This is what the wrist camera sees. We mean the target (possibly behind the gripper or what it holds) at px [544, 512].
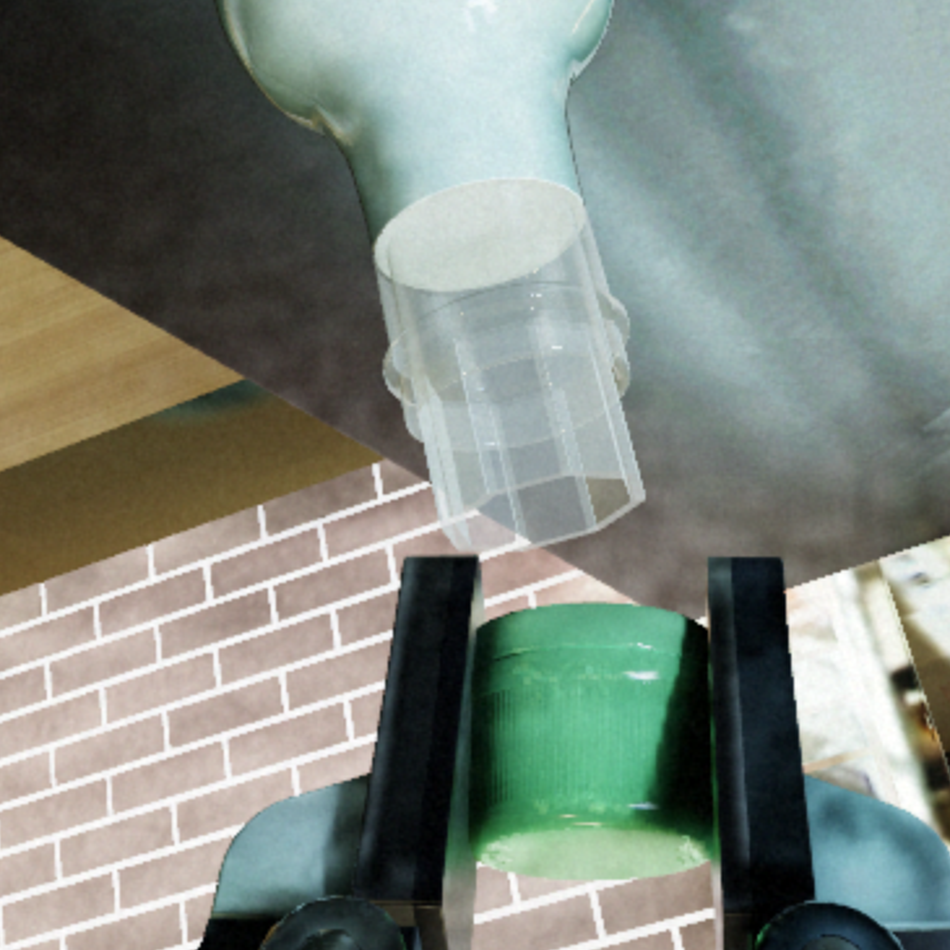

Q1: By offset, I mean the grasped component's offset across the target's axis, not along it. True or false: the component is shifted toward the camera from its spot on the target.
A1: False

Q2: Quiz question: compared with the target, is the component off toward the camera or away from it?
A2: Away from it

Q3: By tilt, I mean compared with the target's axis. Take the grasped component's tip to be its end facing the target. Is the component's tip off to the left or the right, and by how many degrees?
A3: The right, 13°

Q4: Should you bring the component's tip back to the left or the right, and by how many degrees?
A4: The left, 13°

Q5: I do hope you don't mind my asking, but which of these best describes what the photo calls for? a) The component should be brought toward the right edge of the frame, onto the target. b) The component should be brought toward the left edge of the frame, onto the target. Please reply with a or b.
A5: b

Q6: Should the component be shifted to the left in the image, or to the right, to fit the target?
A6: It should be shifted to the left.

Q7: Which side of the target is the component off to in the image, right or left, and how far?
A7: Right, 1 mm

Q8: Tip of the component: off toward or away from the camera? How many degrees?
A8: Away, 5°

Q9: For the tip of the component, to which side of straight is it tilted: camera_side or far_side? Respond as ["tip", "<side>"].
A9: ["tip", "far_side"]

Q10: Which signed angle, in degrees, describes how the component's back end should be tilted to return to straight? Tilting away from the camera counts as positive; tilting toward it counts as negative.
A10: +5°
